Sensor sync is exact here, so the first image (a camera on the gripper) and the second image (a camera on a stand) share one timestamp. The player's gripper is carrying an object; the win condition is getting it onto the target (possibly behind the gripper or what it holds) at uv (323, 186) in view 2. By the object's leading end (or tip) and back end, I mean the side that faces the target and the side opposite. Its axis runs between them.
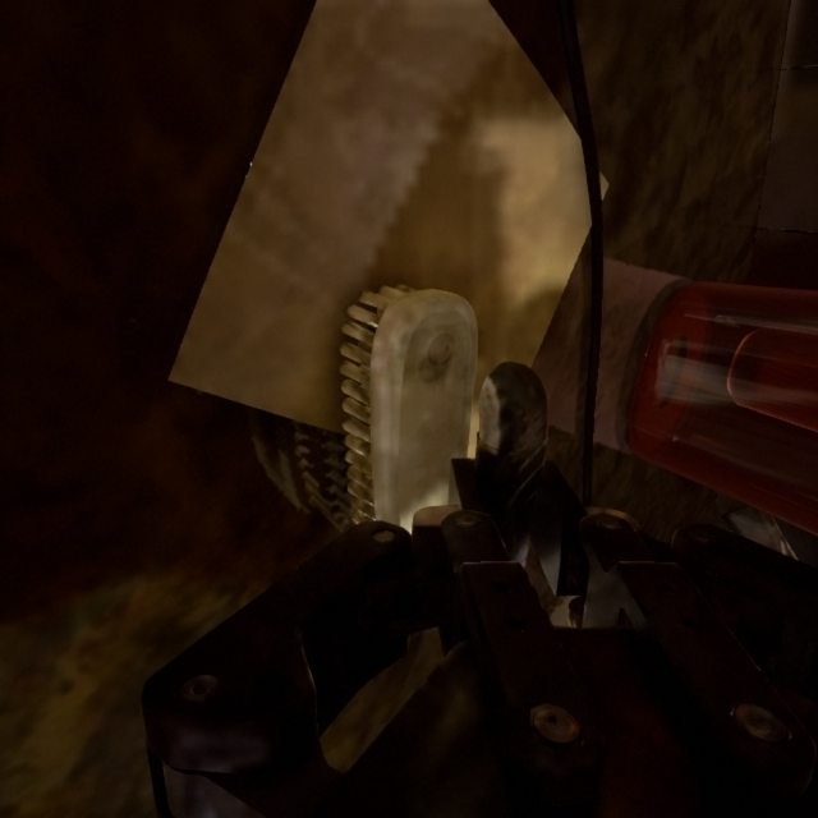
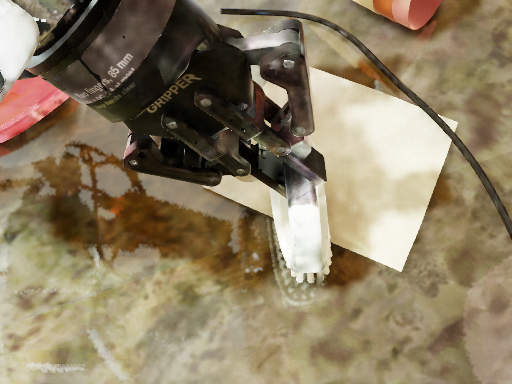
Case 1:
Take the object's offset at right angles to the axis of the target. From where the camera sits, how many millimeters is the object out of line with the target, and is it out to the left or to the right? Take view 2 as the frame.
13 mm, to the left

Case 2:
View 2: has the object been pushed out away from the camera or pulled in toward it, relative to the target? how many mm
pulled in toward the camera, 31 mm

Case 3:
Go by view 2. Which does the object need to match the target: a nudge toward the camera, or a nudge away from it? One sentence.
It needs a nudge away from the camera.

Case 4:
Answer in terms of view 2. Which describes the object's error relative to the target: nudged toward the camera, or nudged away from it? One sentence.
It's nudged toward the camera.
